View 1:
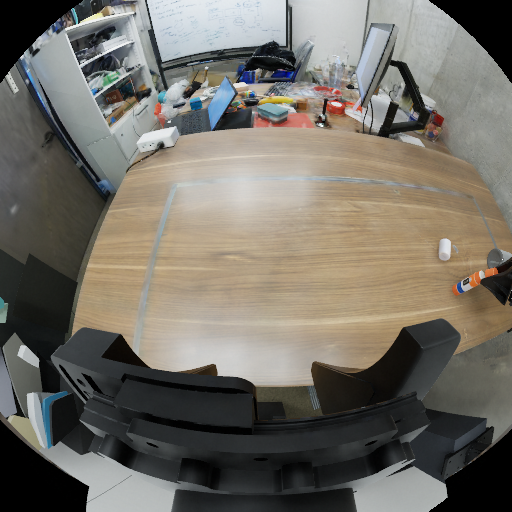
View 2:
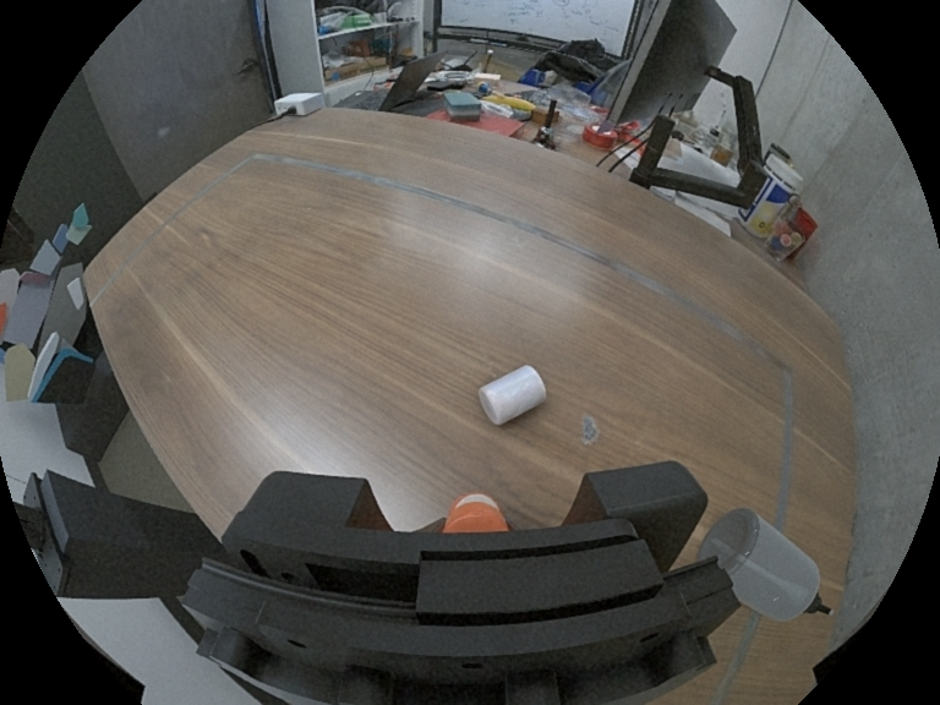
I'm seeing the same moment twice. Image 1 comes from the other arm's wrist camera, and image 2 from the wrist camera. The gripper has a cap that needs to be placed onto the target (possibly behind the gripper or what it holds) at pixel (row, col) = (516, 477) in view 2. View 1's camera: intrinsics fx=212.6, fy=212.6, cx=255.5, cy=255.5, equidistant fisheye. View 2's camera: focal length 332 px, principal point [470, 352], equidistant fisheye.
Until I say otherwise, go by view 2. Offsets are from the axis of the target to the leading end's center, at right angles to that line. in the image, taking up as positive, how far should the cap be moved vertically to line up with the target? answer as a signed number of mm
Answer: +6.7 mm

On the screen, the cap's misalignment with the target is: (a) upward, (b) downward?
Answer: (b) downward

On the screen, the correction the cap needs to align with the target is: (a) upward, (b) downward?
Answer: (a) upward

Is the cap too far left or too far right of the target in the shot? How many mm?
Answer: Left, 1.4 mm

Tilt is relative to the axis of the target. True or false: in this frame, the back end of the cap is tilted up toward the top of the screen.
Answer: False
